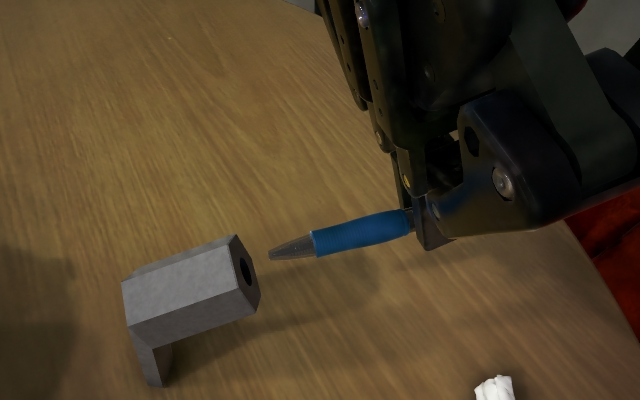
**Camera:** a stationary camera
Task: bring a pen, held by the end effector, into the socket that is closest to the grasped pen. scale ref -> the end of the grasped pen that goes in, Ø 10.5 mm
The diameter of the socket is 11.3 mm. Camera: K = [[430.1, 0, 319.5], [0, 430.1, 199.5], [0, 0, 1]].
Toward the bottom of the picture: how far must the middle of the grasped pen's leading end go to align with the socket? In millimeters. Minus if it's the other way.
2.7
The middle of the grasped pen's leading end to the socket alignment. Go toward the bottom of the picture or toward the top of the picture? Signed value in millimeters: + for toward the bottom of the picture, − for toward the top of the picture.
2.7
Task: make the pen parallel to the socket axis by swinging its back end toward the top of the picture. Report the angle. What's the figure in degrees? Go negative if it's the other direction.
5.5
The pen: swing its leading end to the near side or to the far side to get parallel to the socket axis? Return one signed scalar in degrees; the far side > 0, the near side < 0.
14.1
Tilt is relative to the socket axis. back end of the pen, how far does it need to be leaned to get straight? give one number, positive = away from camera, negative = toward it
-14.1°
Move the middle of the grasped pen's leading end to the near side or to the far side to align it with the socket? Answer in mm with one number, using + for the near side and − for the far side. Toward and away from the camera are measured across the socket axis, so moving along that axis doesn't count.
-4.2
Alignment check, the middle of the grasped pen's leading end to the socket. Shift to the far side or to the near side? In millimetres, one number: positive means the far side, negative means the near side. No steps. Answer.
4.2
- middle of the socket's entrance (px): (245, 271)
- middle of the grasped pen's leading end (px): (268, 255)
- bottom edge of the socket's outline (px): (250, 286)
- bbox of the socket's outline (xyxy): [239, 257, 251, 286]
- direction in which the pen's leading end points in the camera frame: [-0.96, 0.22, -0.19]
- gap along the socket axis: 10.8 mm
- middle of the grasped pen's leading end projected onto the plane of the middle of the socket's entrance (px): (240, 265)
